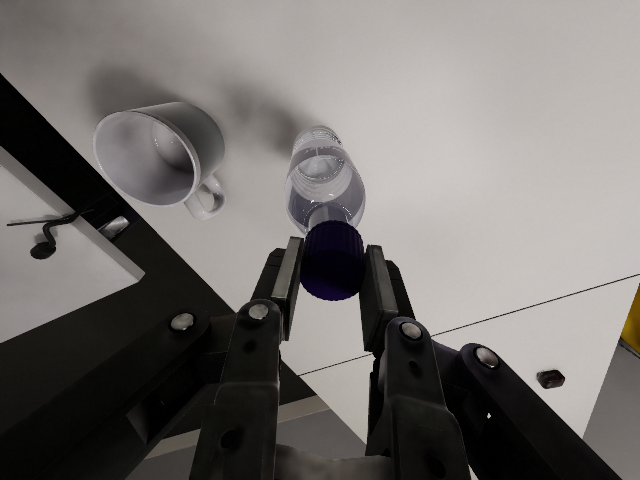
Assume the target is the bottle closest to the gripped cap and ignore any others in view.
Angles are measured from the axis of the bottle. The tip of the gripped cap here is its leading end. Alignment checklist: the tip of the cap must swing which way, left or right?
left

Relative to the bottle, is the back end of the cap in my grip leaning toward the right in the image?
No

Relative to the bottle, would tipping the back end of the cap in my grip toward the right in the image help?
Yes

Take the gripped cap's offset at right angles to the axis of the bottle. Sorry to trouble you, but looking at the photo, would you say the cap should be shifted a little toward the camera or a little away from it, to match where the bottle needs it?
away

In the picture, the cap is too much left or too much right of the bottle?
Too much right

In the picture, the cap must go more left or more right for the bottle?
More left

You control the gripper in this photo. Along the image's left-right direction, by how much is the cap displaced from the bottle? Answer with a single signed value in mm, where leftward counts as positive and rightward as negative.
-1.1 mm
